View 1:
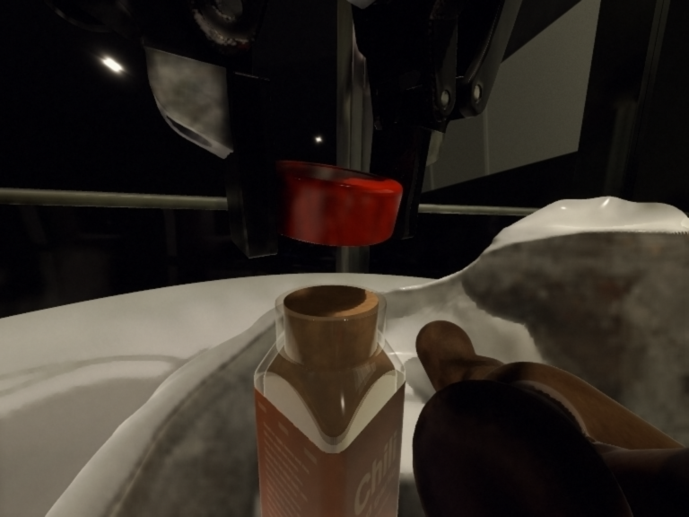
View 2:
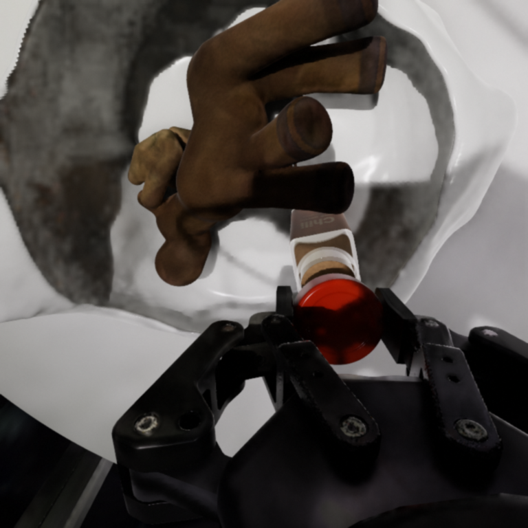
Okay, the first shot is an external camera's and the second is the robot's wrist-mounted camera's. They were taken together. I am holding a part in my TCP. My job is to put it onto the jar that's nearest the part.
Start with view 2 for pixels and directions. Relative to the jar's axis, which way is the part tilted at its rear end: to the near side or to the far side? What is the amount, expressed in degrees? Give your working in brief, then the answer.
Leading end at (333, 314)
10 mm back along its center line: (337, 320)
If it were straight, that would be at (335, 325)
The difference has a component of 4.8 px to the near side
At about 1.62 px/mm, that's 4.8 / 1.62 = 3.0 mm
Its rear end leans asin(3.0 / 10) = 17° that way, so its leading end points to the far side
Answer: near side, 17 deg
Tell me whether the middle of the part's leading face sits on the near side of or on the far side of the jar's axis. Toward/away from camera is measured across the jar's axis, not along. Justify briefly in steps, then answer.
View 2: leading end at (333, 314), jar at (328, 284)
View 1: leading end at (327, 219), jar at (331, 297)
Let g be the gap along the axis, d the offset away from view 2's camera, and s the offset to the right in view 2
s ≈ 0.1 mm
In view 2 it looks 15.5 mm out along the axis: 0.51 g + 0.86 d = 15.5
In view 1 it looks 25.8 mm out along the axis: 0.95 g + 0.23 d - 0.23 s = 25.8
Solving: g = 26.6 mm, d = 2.2 mm
Answer: far side
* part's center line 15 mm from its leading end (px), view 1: (333, 172)
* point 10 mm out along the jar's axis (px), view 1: (331, 269)
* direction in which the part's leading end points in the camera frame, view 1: [-0.15, 0.89, 0.44]
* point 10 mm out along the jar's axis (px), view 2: (330, 293)
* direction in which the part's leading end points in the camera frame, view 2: [0.04, -0.15, 0.99]
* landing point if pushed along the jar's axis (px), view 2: (329, 287)
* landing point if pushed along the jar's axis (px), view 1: (327, 296)
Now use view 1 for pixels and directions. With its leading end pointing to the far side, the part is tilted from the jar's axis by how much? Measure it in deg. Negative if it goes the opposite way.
+17
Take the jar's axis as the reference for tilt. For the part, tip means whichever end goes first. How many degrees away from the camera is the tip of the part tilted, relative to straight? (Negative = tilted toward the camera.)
17°
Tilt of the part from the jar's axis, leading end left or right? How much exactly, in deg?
left, 7 deg
